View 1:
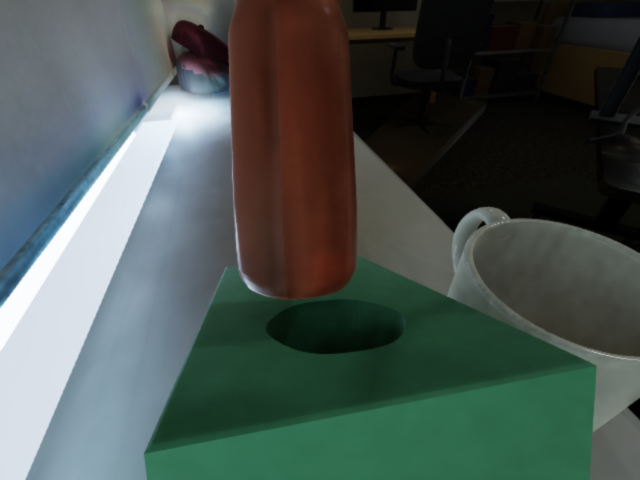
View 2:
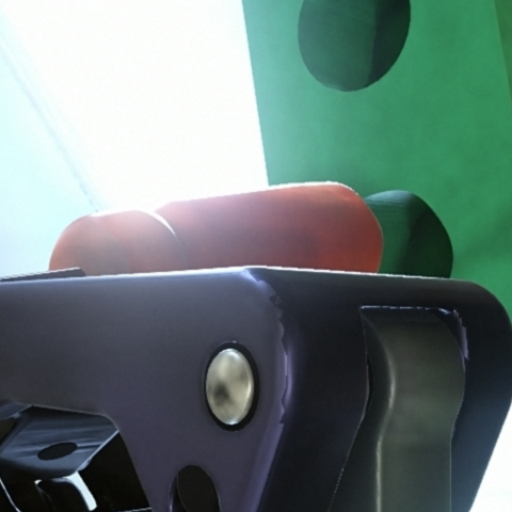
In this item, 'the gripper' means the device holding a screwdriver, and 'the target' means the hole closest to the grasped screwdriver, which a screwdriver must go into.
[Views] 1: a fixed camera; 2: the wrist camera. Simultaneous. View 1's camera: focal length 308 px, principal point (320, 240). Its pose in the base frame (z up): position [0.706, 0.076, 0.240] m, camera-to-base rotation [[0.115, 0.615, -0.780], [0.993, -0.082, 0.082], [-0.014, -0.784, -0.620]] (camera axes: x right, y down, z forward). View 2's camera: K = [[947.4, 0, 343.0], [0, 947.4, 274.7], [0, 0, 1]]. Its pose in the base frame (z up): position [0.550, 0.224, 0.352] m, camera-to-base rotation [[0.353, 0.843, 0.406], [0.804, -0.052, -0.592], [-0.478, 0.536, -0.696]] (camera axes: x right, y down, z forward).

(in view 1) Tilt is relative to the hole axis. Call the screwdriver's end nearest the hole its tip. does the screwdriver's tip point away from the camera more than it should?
yes

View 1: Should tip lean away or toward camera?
toward

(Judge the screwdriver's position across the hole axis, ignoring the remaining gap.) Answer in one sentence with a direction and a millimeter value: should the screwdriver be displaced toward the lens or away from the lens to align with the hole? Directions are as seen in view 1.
It should be displaced 4.4 mm toward the lens.

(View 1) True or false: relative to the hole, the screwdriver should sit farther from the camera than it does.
False

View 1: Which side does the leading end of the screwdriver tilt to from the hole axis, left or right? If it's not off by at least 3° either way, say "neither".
neither
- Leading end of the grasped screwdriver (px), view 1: (299, 280)
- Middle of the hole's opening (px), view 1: (335, 320)
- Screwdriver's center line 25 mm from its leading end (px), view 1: (295, 192)
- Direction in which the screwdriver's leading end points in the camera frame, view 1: [0.03, 0.98, 0.21]
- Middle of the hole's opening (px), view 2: (389, 261)
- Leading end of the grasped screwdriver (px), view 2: (336, 244)
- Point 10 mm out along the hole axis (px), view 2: (368, 261)
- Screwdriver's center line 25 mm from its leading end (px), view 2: (278, 253)
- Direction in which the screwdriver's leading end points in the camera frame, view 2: [0.55, -0.11, 0.82]
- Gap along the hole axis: 10.7 mm
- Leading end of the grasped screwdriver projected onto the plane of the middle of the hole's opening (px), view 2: (359, 244)
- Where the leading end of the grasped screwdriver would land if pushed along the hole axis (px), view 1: (301, 316)
